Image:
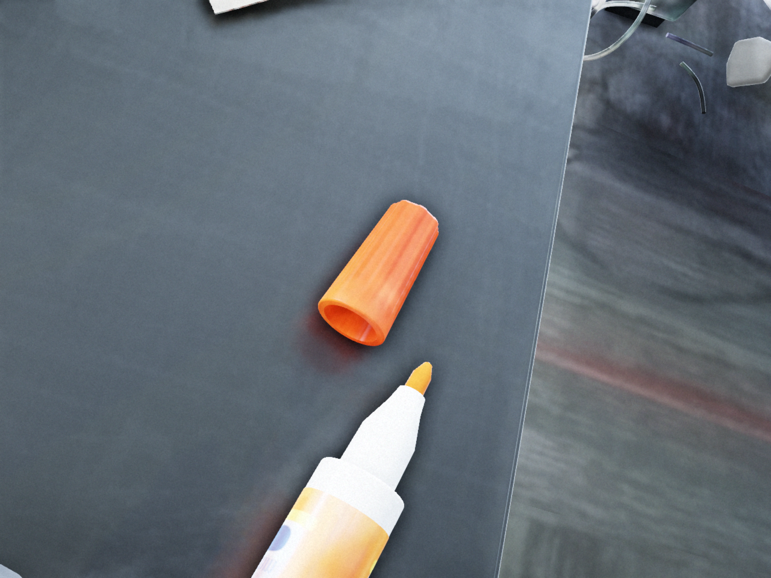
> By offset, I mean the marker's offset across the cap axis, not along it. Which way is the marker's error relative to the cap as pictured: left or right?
Right
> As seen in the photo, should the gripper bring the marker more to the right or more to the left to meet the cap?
It should bring it more to the left.
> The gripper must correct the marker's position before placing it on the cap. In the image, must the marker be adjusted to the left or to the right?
To the left
